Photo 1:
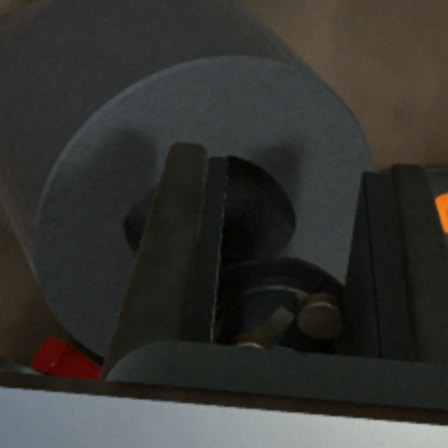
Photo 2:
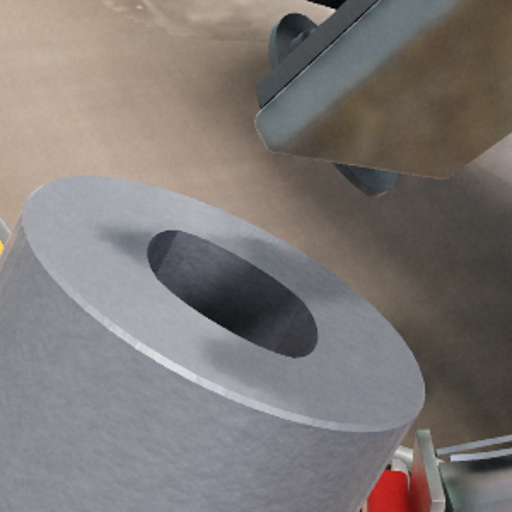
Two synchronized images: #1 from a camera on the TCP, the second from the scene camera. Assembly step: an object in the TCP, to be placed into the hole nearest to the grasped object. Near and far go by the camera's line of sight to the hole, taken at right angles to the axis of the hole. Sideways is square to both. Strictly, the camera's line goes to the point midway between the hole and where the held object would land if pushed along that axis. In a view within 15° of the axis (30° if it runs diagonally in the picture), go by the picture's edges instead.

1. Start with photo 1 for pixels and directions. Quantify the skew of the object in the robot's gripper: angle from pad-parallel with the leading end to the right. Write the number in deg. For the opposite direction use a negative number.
2.2
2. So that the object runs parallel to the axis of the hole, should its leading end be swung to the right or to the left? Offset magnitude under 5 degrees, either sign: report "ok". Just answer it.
Left
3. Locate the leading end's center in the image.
[278, 322]
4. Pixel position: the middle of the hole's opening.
[212, 226]
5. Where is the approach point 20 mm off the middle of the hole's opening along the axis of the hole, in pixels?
[263, 301]
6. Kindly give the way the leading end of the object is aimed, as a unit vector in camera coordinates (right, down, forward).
[0.06, -0.61, 0.79]
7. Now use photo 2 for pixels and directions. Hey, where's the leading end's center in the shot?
[332, 105]
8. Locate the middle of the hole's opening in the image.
[233, 290]
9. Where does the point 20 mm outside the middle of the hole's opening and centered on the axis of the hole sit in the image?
[312, 141]
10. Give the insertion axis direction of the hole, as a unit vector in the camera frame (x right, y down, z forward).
[-0.46, 0.83, 0.32]
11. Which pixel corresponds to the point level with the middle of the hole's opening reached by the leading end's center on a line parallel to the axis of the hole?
[234, 289]
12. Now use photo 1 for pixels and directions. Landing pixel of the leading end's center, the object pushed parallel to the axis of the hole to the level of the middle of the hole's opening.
[213, 227]
